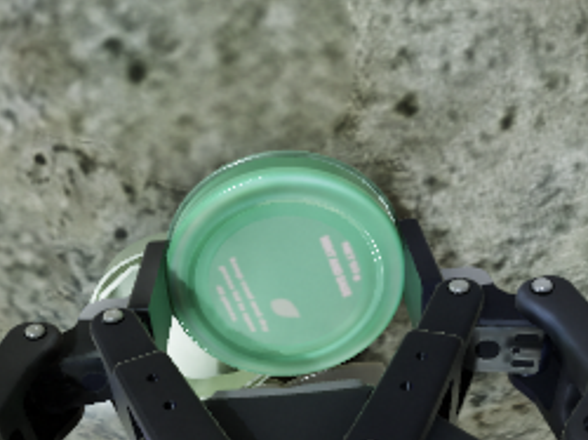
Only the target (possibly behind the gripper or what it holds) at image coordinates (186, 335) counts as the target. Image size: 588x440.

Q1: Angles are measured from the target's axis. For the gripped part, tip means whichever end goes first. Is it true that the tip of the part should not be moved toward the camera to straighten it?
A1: No

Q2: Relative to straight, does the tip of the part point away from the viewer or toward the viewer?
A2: away

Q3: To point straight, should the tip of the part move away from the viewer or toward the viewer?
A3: toward

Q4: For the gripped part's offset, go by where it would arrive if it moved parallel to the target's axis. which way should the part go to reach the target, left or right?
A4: left

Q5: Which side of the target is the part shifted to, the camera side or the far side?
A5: The camera side, 35.5 mm.
